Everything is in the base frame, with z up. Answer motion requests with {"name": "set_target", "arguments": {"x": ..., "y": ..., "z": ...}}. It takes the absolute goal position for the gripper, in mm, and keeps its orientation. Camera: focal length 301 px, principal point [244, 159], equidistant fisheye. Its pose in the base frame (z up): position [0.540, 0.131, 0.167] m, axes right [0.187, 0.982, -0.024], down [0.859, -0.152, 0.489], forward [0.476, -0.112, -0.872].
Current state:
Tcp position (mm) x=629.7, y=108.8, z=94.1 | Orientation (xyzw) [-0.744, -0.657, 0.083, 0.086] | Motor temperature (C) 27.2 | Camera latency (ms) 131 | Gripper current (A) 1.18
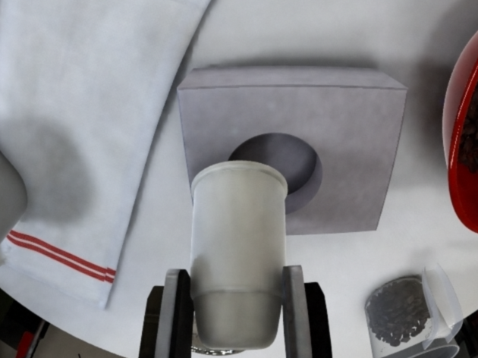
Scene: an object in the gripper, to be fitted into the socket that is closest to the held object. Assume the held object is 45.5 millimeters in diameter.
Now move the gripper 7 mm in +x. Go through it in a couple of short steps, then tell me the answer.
Now at x=629.7, y=108.8, z=94.1
Move by x=7.0, y=0.0, z=0.0
x: 629.7 + 7.0 = 636.7
y: 108.8 + 0.0 = 108.8
z: 94.1 + 0.0 = 94.1
Final answer: {"name": "set_target", "arguments": {"x": 636.7, "y": 108.8, "z": 94.1}}
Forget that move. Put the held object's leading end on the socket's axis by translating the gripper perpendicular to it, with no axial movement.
{"name": "set_target", "arguments": {"x": 631.9, "y": 125.5, "z": 94.1}}
